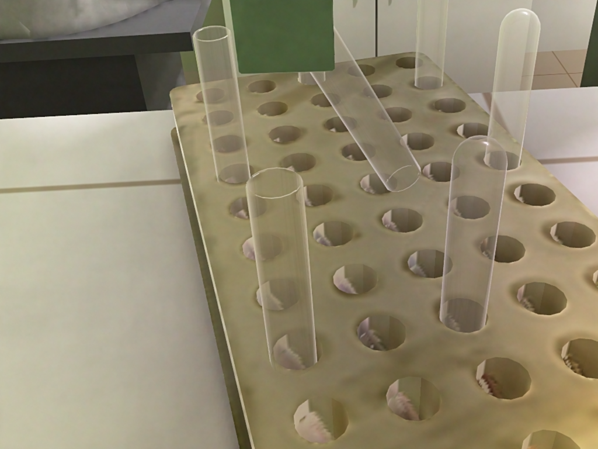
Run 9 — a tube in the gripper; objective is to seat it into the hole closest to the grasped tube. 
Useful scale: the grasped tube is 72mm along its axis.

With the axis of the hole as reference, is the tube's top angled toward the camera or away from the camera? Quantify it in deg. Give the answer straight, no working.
toward, 5°

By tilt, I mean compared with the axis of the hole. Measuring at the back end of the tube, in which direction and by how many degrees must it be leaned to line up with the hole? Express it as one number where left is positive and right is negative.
-28°

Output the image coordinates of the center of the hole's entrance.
(402, 220)

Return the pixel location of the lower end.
(403, 178)

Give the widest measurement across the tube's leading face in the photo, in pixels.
40 px

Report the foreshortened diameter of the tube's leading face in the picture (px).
22 px

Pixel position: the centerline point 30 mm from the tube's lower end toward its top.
(353, 99)

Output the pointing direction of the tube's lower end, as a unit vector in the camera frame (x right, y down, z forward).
[0.53, 0.66, 0.53]

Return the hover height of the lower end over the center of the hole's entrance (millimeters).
15 mm

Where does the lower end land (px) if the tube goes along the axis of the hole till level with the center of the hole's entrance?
(402, 218)

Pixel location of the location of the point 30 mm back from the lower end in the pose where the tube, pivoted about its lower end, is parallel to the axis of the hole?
(406, 82)

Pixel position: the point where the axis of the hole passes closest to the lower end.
(403, 179)
